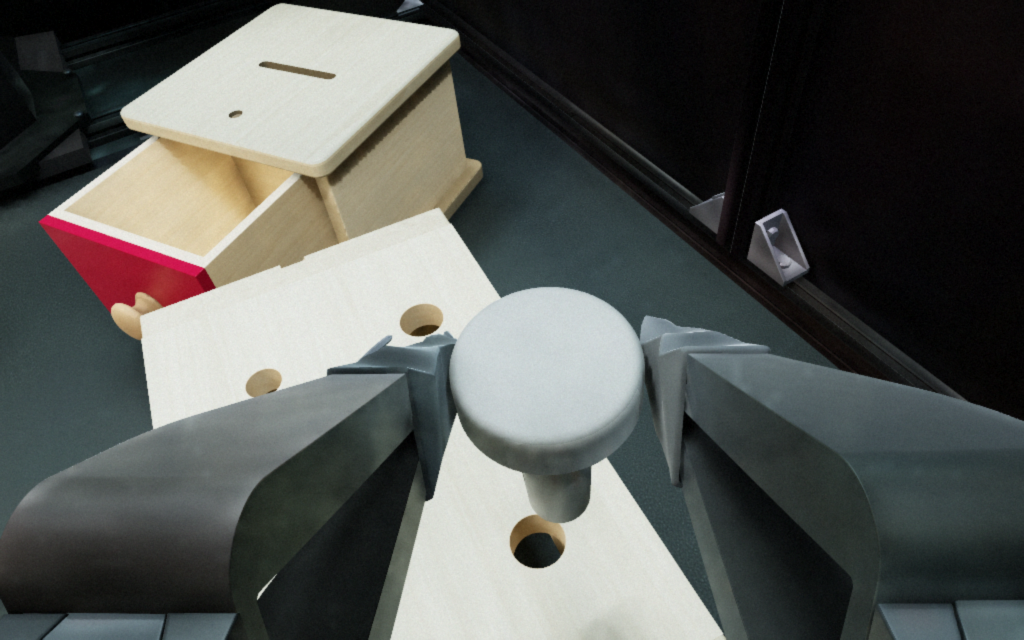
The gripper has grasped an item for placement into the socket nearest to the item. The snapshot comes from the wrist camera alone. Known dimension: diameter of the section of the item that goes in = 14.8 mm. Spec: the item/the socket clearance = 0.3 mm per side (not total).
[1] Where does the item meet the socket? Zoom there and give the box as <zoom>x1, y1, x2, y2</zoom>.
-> <zoom>370, 290, 720, 640</zoom>
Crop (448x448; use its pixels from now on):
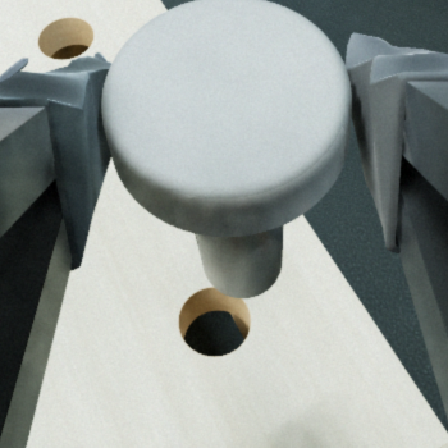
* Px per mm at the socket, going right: 4.6
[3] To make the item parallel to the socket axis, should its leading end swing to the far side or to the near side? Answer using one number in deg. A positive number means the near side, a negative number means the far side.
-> 3
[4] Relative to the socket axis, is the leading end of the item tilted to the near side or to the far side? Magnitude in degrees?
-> Far side, 3°
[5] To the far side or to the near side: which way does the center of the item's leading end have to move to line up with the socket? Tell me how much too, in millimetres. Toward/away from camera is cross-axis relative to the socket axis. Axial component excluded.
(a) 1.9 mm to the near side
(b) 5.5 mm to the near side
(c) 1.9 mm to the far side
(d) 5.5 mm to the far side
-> d
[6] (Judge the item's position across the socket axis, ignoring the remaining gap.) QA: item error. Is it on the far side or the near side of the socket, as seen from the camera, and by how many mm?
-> Near side, 5.5 mm
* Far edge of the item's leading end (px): [237, 225]
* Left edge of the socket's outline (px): [178, 324]
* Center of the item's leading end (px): [242, 261]
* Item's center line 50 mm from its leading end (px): [226, 107]
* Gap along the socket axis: 36.7 mm
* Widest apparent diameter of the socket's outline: 72 px
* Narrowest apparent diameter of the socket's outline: 69 px
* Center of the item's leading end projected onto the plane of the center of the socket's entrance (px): [248, 342]
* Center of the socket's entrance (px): [214, 320]
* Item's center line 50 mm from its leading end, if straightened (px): [229, 91]
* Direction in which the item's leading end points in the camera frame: [0.10, 0.62, 0.78]
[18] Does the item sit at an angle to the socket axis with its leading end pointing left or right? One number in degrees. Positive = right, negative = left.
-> 1
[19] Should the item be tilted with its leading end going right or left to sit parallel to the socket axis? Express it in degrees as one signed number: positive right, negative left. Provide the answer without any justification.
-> -1
